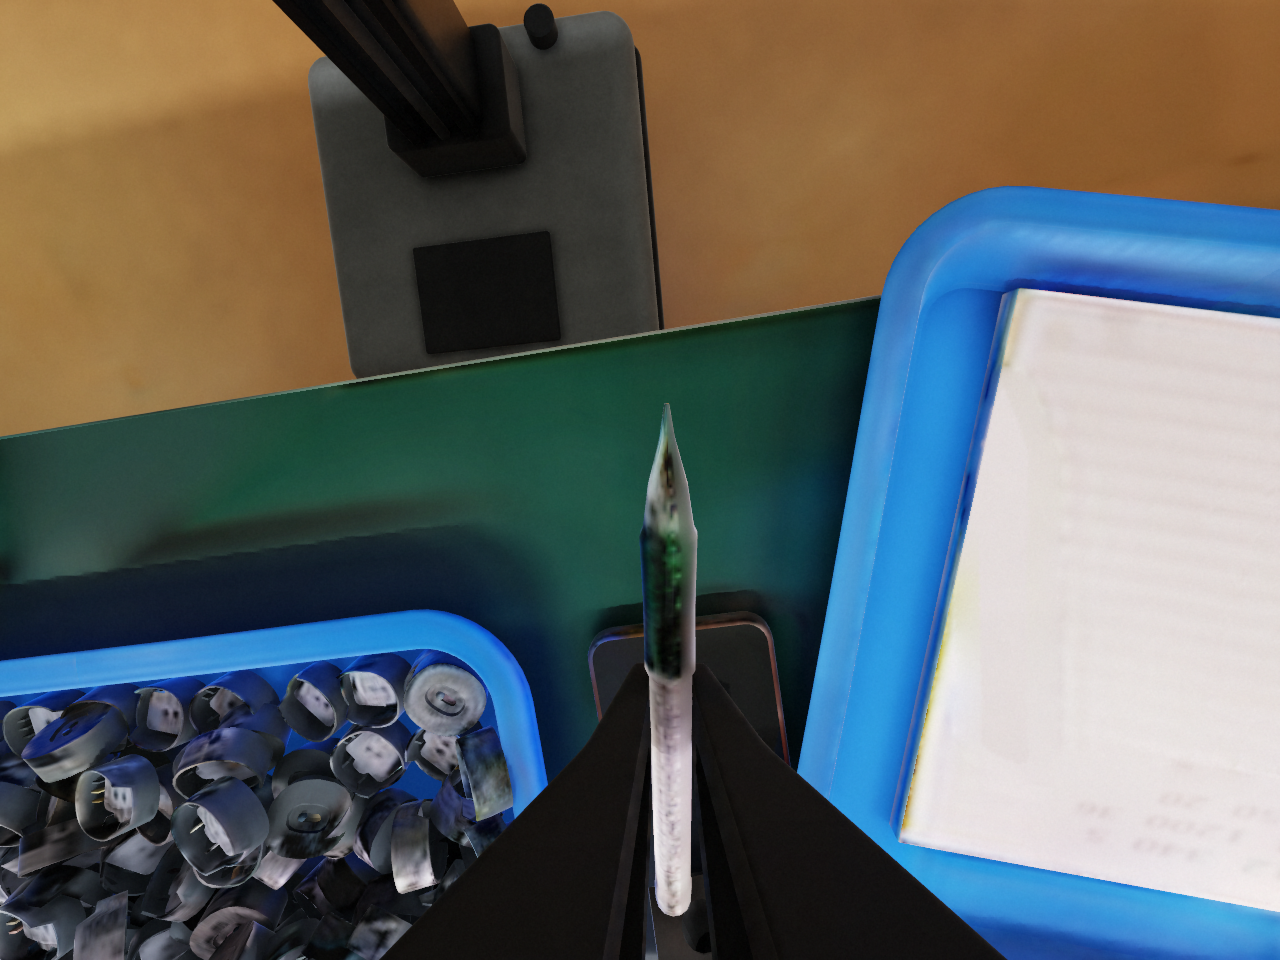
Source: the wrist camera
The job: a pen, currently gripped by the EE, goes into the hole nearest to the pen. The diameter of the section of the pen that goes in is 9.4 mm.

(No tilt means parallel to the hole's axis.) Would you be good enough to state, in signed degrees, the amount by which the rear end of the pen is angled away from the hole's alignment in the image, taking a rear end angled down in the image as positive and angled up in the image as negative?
-12°
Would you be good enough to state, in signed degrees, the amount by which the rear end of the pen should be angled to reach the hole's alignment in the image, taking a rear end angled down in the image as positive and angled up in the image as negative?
+12°
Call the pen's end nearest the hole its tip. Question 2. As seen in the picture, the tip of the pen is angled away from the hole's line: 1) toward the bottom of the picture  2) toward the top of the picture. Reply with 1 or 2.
1
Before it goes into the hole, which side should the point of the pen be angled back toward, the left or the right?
It should be angled back toward the right.
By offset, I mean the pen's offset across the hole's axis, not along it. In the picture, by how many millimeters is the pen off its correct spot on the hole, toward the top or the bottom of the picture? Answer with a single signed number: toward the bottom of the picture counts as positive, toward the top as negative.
-4 mm
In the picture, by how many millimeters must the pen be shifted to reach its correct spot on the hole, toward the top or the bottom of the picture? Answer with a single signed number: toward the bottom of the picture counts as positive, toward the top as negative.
+4 mm
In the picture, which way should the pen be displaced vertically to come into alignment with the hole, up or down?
Down
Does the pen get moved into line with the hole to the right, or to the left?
right
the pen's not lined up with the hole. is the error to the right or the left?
to the left
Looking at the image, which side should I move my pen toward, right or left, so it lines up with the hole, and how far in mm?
Right, 6 mm
